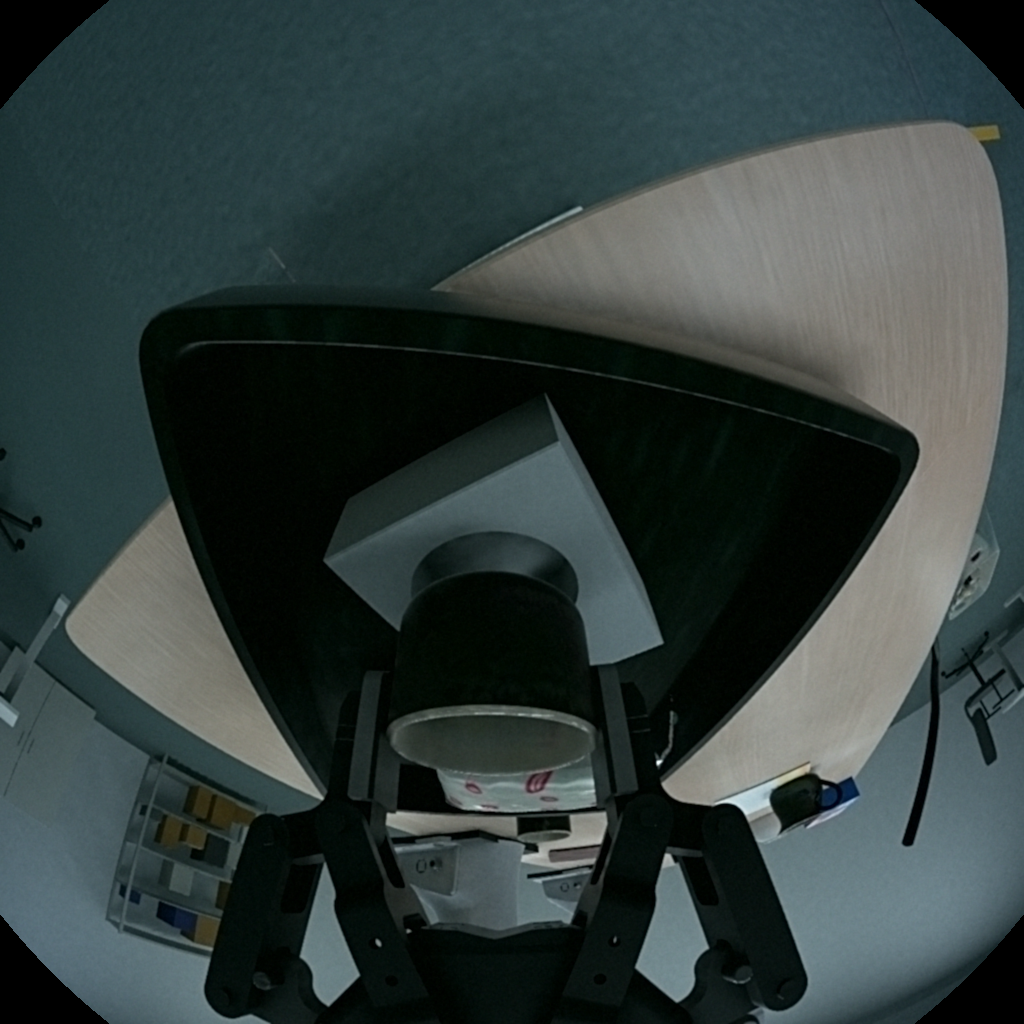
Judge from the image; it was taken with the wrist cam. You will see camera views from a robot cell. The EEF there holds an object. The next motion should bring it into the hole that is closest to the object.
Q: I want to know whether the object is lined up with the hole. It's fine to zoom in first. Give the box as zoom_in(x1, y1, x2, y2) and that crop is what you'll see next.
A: zoom_in(320, 450, 670, 800)
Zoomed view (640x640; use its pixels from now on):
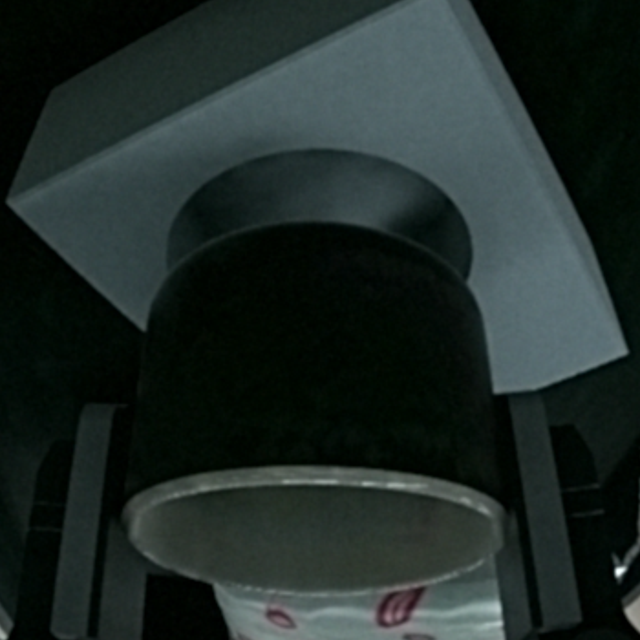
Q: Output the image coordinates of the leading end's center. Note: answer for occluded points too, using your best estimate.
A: (316, 308)
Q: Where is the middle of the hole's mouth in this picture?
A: (319, 269)
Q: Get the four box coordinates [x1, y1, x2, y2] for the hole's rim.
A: [166, 148, 472, 360]
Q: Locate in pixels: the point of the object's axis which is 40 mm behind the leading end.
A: (313, 525)
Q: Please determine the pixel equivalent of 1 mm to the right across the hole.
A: 5.3
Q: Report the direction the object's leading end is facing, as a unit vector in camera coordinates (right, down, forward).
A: [-0.01, -0.67, 0.74]
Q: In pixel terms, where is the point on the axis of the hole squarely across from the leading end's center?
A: (321, 319)
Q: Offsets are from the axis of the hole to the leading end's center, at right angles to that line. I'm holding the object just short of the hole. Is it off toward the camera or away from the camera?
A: It's off toward the camera.
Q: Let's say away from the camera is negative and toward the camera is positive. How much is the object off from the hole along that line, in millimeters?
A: +2.9 mm
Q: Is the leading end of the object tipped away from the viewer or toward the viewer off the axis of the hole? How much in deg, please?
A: Toward, 5.4°
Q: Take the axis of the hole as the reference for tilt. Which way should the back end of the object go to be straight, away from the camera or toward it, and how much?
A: Toward the camera, 5.4 degrees.
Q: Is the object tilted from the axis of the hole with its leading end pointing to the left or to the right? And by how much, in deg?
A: Right, 1.6°
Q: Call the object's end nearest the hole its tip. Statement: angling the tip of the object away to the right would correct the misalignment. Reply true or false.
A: false
